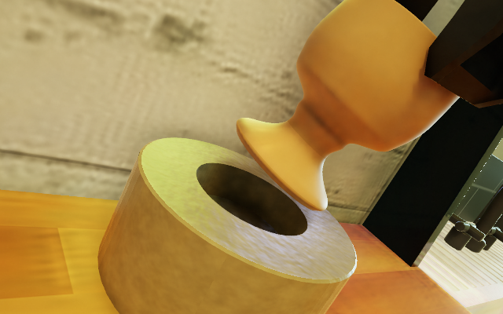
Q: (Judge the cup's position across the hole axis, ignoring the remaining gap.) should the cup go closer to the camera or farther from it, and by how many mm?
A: closer to the camera, 1.9 mm
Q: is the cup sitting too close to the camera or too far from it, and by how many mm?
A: too far from the camera, 1.9 mm
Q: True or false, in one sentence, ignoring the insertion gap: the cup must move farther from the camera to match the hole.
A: False, it must not move farther from the camera.
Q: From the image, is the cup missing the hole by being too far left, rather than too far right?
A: No
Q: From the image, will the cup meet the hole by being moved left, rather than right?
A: Yes
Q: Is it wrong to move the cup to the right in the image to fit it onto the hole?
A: Yes
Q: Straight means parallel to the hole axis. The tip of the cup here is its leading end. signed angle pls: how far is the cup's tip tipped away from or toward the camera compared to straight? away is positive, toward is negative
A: -4°
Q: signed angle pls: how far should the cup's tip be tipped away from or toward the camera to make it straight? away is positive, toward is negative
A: +4°
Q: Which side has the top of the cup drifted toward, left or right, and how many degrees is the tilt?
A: Right, 16°
